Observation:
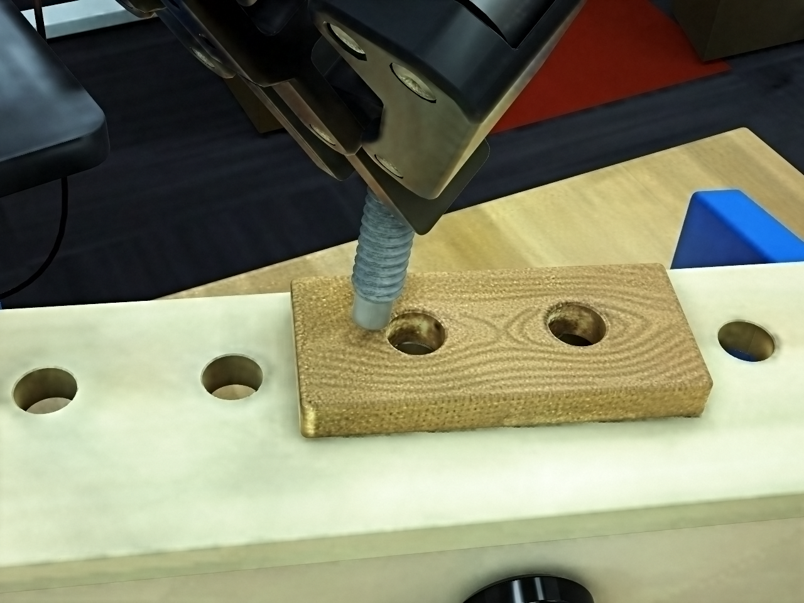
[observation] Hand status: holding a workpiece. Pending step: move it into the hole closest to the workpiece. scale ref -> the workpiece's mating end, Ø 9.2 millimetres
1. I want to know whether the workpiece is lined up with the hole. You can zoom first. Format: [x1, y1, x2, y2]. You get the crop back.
[270, 130, 530, 390]
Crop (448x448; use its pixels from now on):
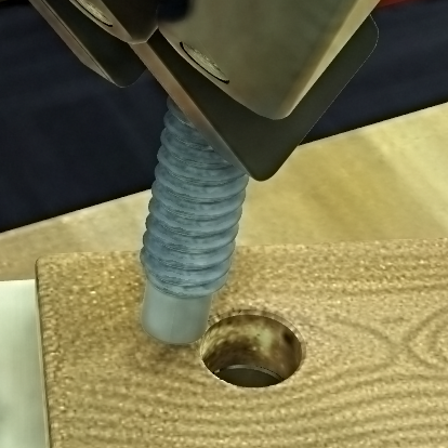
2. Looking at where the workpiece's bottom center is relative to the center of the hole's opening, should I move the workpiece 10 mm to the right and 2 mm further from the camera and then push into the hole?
Not yet. Tilt the workpiece's rear end 6° to the left and 9° nearer to the camera, pivoting on its bottom. Then make that move, and guide it straight in.
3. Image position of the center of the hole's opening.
(251, 347)
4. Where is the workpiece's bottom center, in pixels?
(172, 326)
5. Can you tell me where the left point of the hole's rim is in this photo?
(199, 343)
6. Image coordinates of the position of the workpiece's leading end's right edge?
(205, 332)
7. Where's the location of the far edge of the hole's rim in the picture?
(253, 311)
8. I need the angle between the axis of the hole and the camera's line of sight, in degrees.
45°
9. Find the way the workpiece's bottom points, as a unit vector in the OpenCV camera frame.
[-0.17, 0.81, 0.57]
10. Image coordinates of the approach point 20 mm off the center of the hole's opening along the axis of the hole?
(262, 231)
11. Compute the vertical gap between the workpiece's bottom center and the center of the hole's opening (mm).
5 mm
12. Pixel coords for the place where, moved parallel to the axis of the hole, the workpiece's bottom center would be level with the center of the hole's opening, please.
(171, 353)
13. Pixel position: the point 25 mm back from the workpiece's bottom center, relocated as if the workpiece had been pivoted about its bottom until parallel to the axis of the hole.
(181, 174)
